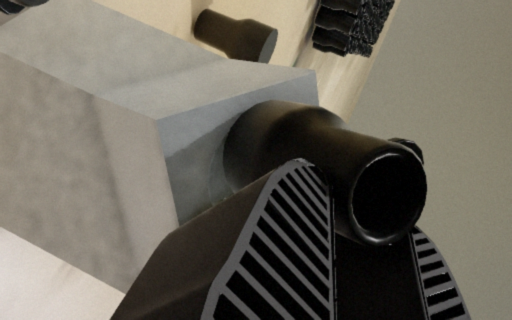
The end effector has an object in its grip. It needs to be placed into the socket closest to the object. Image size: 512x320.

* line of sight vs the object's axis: 31 degrees
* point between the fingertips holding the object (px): (313,205)
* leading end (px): (273,154)
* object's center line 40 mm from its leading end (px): (384,195)
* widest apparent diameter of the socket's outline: 114 px
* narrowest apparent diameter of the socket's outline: 91 px
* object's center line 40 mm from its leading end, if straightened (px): (403,202)

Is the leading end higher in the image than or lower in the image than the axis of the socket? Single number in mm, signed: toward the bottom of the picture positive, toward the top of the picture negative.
-5.6

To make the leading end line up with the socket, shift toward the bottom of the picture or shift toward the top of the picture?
down
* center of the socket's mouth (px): (257,173)
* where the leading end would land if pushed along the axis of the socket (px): (267,152)

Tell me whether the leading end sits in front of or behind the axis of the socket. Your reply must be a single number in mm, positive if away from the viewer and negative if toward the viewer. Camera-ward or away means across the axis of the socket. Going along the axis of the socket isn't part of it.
0.4

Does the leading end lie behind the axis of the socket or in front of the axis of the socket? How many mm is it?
behind, 0.4 mm

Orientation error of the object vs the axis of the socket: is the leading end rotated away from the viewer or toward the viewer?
away
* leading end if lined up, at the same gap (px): (263,176)
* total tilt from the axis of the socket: 7 degrees
